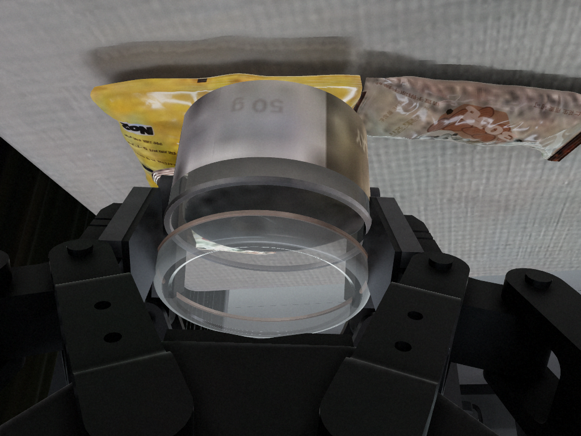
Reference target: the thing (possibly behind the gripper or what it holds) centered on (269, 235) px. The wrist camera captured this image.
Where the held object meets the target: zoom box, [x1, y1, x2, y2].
[50, 86, 400, 436]
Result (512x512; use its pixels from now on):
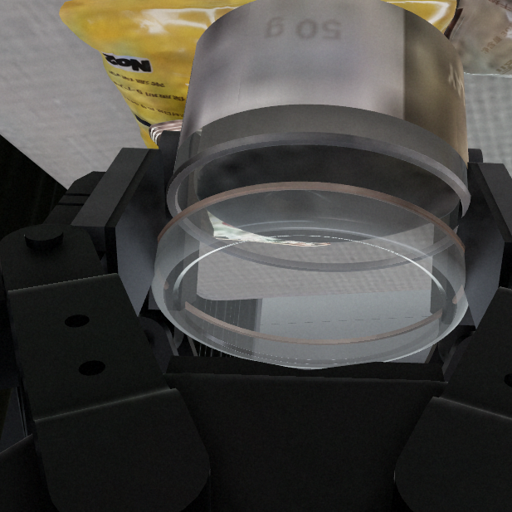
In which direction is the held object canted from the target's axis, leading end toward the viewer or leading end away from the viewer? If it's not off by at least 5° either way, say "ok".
Away
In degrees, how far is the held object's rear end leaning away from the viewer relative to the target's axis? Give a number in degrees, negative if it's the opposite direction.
-8
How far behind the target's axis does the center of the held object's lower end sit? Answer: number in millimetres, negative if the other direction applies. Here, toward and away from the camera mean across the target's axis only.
11
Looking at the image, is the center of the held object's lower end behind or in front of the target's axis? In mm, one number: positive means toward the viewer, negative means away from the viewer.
-11
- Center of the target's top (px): [320, 219]
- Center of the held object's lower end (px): [312, 272]
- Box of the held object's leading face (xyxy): [153, 180, 471, 340]
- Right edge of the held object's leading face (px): [469, 280]
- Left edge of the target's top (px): [165, 211]
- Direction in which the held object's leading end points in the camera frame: [0.02, -0.82, 0.58]
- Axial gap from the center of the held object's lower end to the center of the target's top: 7 mm
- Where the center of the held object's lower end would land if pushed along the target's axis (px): [314, 240]
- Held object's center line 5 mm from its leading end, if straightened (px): [311, 296]
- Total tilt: 8°
